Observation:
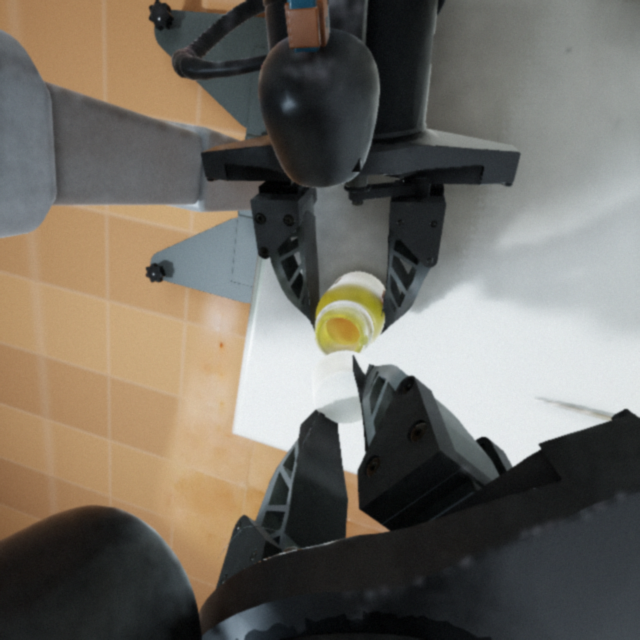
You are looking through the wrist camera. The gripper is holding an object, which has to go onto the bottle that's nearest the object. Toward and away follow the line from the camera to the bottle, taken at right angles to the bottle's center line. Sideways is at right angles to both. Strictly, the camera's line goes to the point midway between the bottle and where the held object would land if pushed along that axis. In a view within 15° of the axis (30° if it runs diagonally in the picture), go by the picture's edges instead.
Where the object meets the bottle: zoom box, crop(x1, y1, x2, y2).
crop(270, 300, 440, 470)
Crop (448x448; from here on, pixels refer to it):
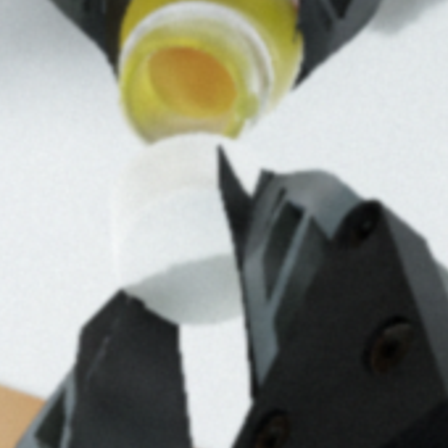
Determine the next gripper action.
Swing the object's tail end 17° left and 5° closer to the camera, pivoting on its leading end. Shift the object 8.8 mm left and 13.8 mm closer to the camera. Then slide it straight on.
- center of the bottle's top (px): (186, 102)
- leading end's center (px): (194, 203)
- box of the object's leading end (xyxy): [110, 132, 277, 268]
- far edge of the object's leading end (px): (164, 265)
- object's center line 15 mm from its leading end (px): (202, 255)
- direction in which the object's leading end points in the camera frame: [-0.04, -0.47, 0.88]
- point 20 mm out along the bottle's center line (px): (167, 141)
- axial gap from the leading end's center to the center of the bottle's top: 10.6 mm
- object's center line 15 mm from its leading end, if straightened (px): (179, 241)
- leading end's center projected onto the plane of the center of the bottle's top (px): (202, 179)
